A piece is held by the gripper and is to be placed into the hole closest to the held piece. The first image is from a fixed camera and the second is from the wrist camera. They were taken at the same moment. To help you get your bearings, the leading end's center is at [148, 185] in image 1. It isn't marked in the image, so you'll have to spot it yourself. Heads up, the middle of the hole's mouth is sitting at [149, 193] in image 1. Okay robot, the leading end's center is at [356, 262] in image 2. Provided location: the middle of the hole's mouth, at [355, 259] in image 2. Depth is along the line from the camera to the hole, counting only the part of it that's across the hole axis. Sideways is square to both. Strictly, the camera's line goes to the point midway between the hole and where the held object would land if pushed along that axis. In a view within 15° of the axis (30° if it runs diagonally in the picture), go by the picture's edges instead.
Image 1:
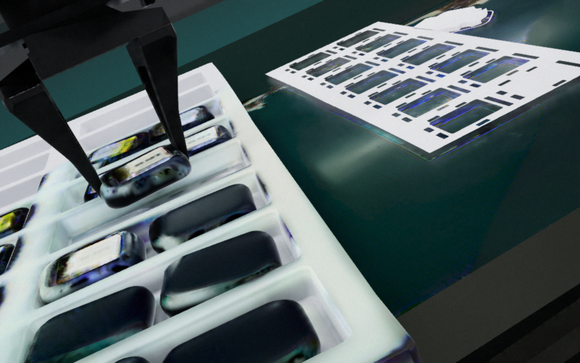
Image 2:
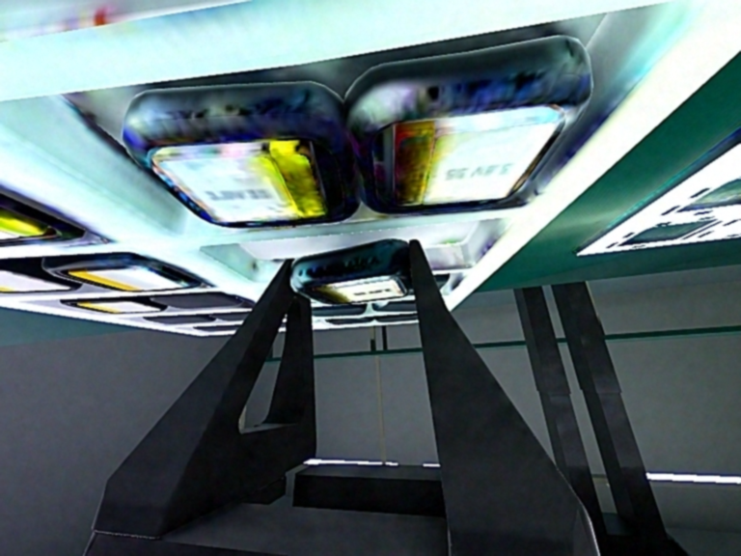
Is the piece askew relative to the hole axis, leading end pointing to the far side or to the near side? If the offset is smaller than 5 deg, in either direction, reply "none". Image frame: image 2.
none

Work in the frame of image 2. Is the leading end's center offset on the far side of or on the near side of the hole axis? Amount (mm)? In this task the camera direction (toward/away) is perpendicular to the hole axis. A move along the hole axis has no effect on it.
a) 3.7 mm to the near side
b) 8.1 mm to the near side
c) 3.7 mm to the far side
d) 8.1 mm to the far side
a

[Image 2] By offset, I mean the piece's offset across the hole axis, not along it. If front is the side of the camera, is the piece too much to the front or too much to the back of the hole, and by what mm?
Too much to the front, 3.7 mm.

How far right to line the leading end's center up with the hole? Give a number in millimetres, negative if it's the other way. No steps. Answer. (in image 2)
-0.4

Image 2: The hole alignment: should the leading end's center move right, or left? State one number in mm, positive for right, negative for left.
-0.4

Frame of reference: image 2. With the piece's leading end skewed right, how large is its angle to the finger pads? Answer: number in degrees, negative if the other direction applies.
0
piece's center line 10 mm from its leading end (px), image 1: [140, 170]
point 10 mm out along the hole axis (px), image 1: [141, 178]
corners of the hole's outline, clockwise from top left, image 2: [189, 247], [515, 217], [474, 267], [256, 285]
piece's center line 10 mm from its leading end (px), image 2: [357, 285]
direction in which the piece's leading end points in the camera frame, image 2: [-0.05, -0.94, 0.32]
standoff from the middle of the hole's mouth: 3.3 mm
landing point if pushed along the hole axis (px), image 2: [356, 255]
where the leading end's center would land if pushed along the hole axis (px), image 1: [150, 190]

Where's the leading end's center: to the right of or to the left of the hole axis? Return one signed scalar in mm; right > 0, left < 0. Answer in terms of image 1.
1.3

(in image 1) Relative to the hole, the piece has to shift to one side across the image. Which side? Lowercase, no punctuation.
left
